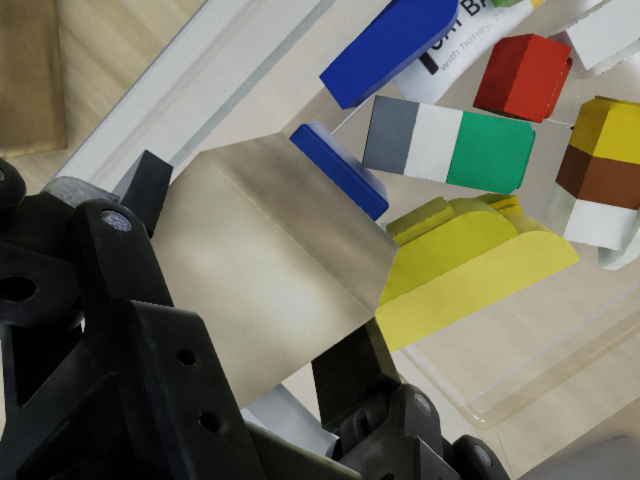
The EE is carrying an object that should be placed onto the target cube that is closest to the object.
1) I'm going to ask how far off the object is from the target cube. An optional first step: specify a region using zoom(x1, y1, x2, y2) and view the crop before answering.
zoom(150, 10, 520, 380)
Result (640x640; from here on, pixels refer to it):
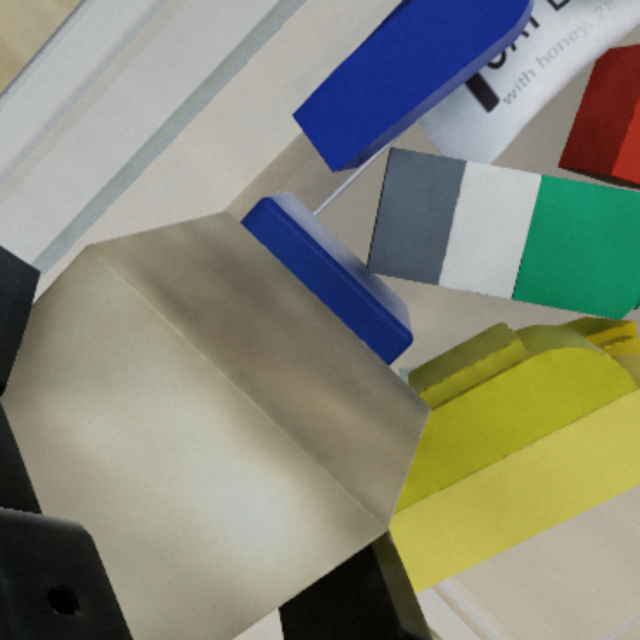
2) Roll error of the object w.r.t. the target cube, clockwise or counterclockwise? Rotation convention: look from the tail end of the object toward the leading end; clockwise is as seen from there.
Clockwise
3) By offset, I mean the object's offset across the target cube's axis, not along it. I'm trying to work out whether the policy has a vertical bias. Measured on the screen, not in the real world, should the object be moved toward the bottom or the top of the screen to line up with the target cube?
Top
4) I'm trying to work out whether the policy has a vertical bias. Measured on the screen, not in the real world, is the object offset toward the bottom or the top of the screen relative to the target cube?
Bottom
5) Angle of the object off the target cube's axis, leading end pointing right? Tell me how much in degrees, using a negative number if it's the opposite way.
8.9
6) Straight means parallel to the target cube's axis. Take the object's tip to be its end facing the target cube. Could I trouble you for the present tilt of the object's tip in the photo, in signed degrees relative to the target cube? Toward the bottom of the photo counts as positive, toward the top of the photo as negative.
-4.4°
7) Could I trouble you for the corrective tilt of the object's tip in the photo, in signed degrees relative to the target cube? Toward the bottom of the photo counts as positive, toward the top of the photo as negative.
+4.4°
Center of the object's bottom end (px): x=228, y=398
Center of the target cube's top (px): x=270, y=342
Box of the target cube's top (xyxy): [130, 194, 416, 478]
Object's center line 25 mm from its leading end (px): x=179, y=447
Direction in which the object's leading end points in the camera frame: [0.25, -0.32, 0.91]
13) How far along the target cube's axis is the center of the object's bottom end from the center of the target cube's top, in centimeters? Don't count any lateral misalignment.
Can't tell exactly when looking along the axis: probably 4.4 to 6.6 cm. A look from the side would settle it.
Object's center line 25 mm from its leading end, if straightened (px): x=201, y=438
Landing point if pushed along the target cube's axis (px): x=262, y=347
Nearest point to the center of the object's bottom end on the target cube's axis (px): x=238, y=392
